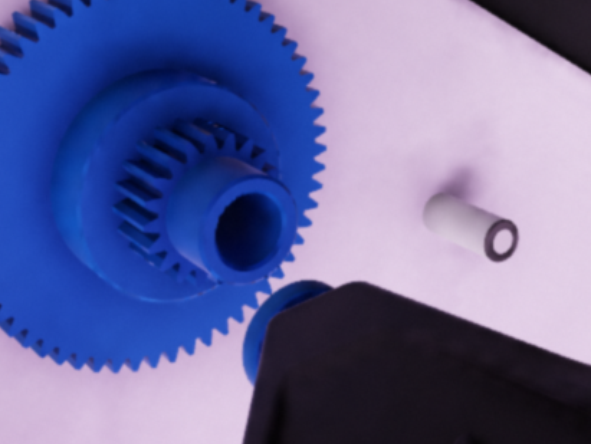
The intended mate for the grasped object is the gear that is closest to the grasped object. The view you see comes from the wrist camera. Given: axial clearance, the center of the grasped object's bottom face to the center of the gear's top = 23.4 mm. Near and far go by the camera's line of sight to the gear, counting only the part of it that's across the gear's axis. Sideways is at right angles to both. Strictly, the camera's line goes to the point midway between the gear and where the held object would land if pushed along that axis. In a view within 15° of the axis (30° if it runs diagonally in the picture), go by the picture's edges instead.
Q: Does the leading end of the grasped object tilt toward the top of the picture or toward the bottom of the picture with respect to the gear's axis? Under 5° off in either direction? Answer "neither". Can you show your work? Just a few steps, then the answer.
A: Leading end at [295, 338]
10 mm back along its center line: [340, 372]
If it were straight, that would be at [341, 370]
The difference has a component of 1.9 px toward the bottom of the picture
At about 9.34 px/mm, that's 1.9 / 9.34 = 0.2 mm
Its tail end leans asin(0.2 / 10) = 1° that way, so its leading end points toward the top of the picture
So: neither
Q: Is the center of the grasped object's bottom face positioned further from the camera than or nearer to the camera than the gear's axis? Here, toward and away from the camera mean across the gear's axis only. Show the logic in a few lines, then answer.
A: Leading end at [295, 338], gear at [251, 230]
Gap along the axis ≈ 23.4 mm
Pushed straight on, it lands at [204, 276]
Its miss has a component of 15.9 px nearer to the camera
Scale that way ≈ 6.28 px/mm
Offset = 15.9 / 6.28 = 2.5 mm
So: Nearer
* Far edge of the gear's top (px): [290, 256]
